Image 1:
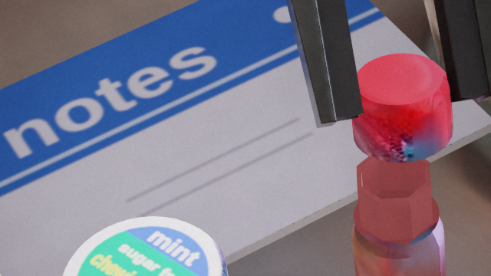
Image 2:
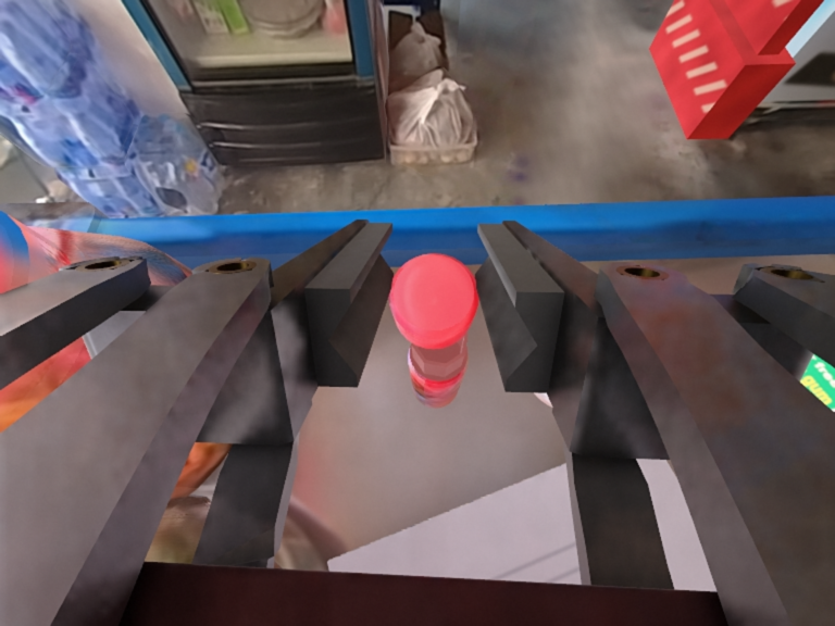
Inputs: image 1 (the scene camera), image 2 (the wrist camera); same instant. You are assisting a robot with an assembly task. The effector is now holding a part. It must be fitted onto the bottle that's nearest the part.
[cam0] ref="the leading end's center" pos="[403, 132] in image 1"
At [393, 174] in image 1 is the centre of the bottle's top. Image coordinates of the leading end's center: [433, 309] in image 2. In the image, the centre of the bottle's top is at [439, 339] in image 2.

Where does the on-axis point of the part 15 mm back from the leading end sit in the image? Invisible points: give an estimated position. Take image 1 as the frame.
[399, 91]
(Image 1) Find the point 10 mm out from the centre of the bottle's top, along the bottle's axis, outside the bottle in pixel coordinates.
[391, 151]
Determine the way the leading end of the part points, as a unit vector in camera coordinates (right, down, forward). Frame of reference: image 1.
[0.12, 0.78, 0.61]
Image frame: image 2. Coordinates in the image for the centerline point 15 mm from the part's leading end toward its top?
[433, 296]
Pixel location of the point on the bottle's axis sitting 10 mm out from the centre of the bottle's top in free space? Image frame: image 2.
[440, 330]
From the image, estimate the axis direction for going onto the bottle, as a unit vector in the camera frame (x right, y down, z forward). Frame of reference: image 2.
[0.02, 0.40, 0.92]
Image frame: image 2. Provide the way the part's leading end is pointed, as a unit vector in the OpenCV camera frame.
[0.03, 0.28, 0.96]
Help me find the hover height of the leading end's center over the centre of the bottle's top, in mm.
21.0 mm
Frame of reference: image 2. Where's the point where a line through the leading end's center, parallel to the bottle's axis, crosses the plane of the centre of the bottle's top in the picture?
[432, 330]
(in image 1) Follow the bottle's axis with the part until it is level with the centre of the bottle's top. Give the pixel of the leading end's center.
[406, 182]
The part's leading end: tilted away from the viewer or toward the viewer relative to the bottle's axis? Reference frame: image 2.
Away
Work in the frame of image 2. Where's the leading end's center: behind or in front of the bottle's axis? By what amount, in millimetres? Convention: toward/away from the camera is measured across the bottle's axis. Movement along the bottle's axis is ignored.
Behind, 3.7 mm
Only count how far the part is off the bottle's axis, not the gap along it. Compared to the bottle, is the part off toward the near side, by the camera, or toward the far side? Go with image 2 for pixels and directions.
Toward the far side, 3.7 mm.
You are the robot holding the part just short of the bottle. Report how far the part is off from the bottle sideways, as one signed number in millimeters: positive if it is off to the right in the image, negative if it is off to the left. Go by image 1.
+3.7 mm
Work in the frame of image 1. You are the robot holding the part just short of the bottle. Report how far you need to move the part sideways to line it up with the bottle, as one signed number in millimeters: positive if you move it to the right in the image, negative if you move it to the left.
-3.7 mm
